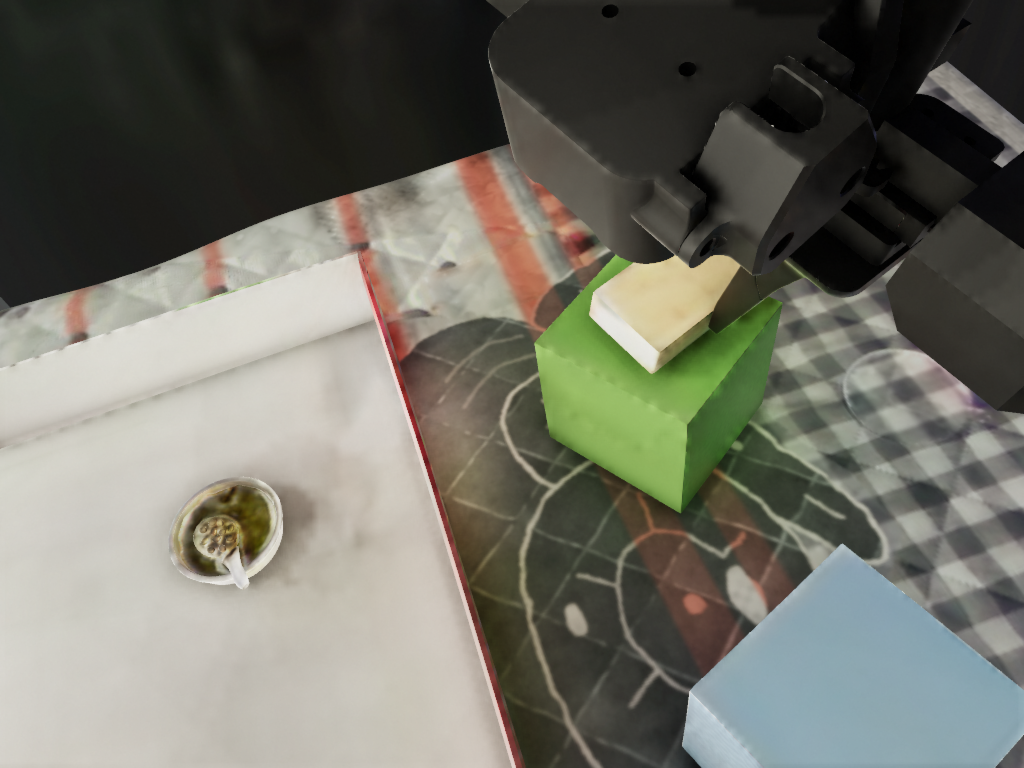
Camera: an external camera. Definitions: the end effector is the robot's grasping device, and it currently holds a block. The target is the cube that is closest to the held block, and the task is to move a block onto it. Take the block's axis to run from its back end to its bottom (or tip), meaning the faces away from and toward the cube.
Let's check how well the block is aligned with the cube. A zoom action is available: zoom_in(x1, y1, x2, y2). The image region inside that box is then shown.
zoom_in(400, 20, 970, 590)
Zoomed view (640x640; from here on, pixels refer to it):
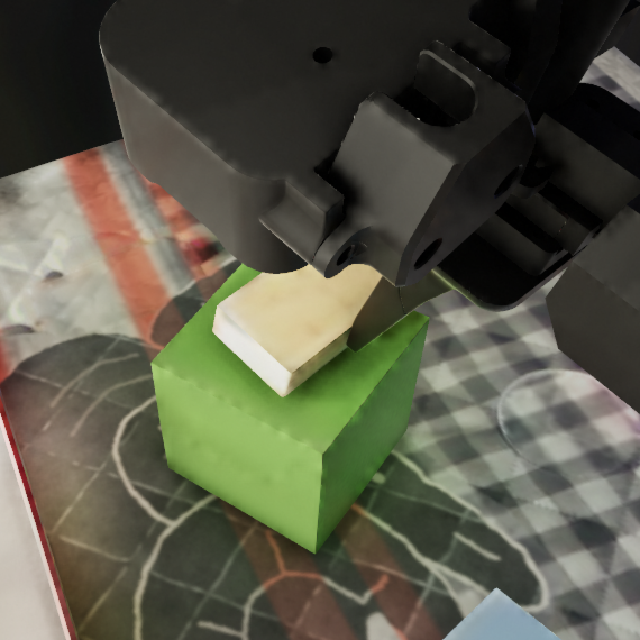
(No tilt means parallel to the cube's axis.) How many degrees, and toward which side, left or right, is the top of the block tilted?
10 degrees, right
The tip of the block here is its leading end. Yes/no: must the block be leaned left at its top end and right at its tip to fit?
yes
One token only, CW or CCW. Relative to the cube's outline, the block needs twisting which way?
CCW
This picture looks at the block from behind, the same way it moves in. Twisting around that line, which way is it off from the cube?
Clockwise.
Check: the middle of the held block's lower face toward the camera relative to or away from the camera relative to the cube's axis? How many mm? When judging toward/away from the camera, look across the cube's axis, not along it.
Away, 6.6 mm
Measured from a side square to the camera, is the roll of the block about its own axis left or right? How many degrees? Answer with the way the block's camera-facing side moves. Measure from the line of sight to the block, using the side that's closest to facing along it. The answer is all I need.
Left, 28°
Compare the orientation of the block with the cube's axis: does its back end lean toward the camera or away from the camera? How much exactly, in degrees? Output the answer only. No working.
Toward, 6°
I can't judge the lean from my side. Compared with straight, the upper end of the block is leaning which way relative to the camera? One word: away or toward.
toward
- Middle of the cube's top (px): [289, 339]
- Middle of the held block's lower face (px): [318, 309]
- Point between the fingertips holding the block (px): [326, 309]
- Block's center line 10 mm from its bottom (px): [325, 289]
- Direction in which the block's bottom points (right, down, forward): [-0.03, 0.49, 0.87]
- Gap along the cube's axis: 5.9 mm
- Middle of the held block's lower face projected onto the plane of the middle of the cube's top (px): [318, 322]
